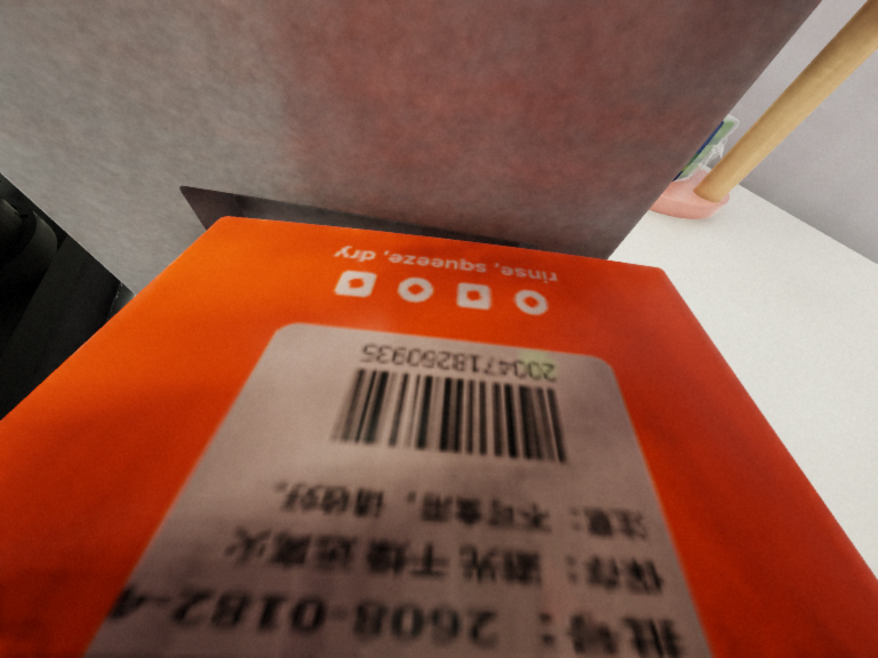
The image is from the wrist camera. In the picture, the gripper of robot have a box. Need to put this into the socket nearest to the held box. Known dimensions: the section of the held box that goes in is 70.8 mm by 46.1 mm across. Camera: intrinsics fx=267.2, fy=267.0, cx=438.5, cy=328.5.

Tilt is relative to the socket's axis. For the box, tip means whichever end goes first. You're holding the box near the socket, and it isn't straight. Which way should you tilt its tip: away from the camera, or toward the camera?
toward
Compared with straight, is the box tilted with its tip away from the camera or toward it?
It's tilted with its tip away from the camera.
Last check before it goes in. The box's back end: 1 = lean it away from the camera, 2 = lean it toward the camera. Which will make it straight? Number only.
1
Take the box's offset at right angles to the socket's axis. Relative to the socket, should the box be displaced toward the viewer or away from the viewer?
Away from the viewer
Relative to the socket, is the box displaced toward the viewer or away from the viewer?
Toward the viewer
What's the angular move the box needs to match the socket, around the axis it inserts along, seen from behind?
2.4 degrees clockwise
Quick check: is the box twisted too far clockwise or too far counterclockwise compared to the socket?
counterclockwise
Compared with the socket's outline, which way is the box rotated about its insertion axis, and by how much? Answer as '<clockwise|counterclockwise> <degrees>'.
counterclockwise 2.4
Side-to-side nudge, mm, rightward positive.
-16.8 mm
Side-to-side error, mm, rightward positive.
16.8 mm
